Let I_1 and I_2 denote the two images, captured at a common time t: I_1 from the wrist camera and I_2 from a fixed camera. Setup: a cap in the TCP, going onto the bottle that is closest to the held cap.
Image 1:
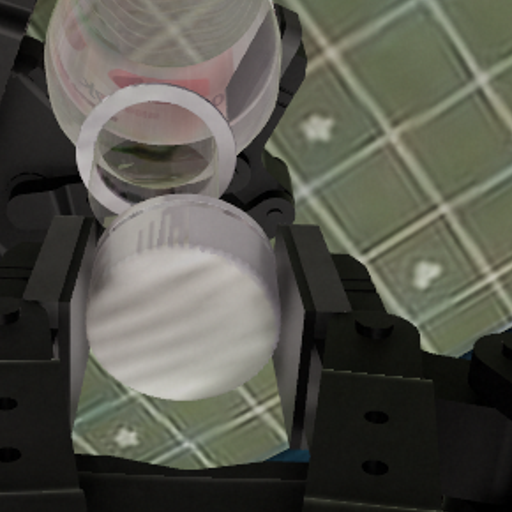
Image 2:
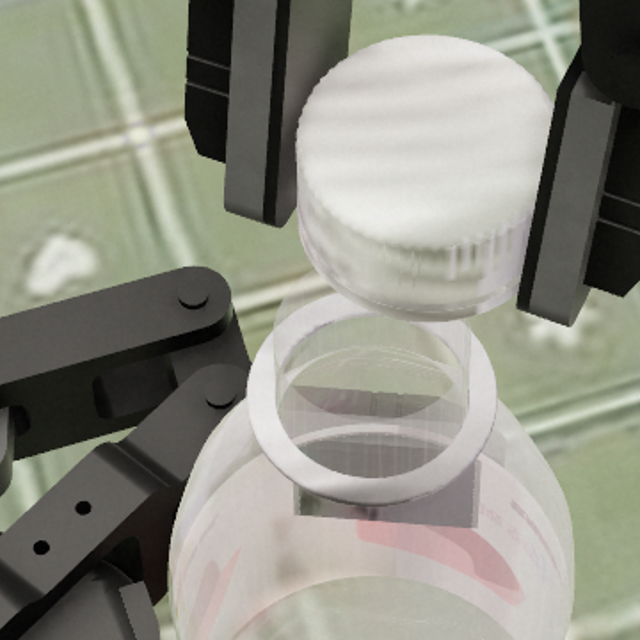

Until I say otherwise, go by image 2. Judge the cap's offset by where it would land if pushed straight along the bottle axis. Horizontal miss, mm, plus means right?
6.5 mm
